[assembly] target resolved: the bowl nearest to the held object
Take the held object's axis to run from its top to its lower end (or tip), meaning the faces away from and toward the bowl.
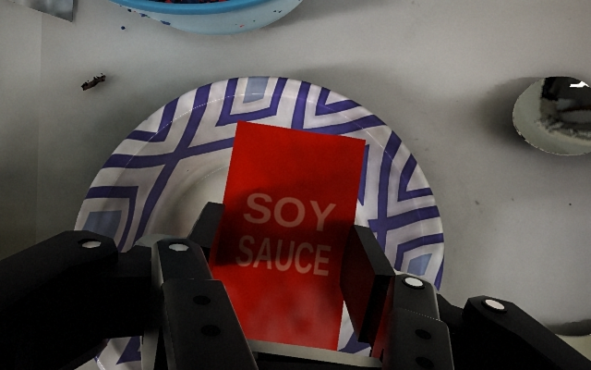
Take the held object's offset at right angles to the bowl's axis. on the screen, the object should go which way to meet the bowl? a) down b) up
b
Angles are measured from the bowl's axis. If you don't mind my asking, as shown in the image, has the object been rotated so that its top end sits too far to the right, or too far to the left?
Its top end sits 7° too far to the right.
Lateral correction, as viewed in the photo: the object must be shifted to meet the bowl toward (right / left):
Left
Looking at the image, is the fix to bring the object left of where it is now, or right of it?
The fix is to bring it left.
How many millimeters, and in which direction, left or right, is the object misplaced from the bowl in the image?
11.2 mm, right
